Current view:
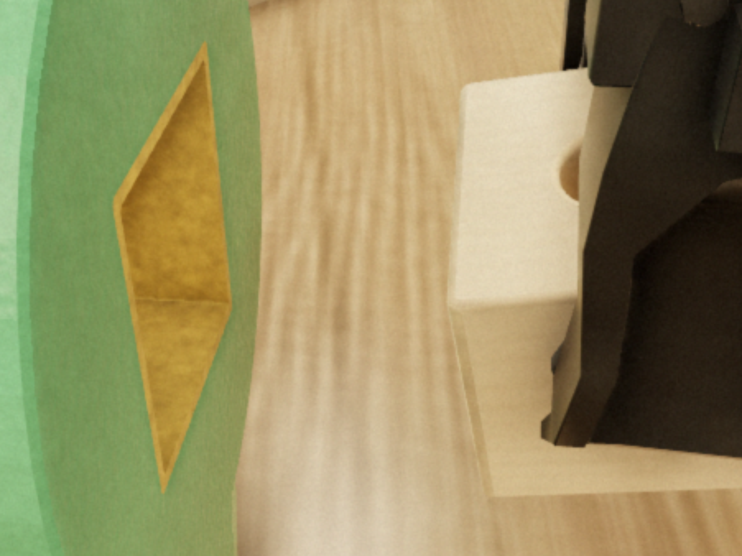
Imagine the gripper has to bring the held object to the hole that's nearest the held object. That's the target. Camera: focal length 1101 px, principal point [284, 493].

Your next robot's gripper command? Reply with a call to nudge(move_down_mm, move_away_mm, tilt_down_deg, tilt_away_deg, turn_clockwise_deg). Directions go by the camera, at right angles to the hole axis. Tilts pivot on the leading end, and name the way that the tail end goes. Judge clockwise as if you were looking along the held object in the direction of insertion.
nudge(-1.7, -2.2, 8, 5, 13)
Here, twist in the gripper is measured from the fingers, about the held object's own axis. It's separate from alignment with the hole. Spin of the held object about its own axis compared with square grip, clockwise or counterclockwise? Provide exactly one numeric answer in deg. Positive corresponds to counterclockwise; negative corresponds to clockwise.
13.6
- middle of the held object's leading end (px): [470, 296]
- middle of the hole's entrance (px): [184, 265]
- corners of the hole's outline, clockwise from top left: [204, 58], [228, 304], [164, 476], [119, 208]
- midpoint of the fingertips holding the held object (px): [664, 317]
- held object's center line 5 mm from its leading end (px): [519, 292]
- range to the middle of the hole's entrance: 11.9 cm
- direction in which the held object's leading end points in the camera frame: [-0.96, 0.04, 0.27]
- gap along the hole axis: 29.9 mm
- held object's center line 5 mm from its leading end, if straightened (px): [519, 299]
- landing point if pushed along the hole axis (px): [189, 281]
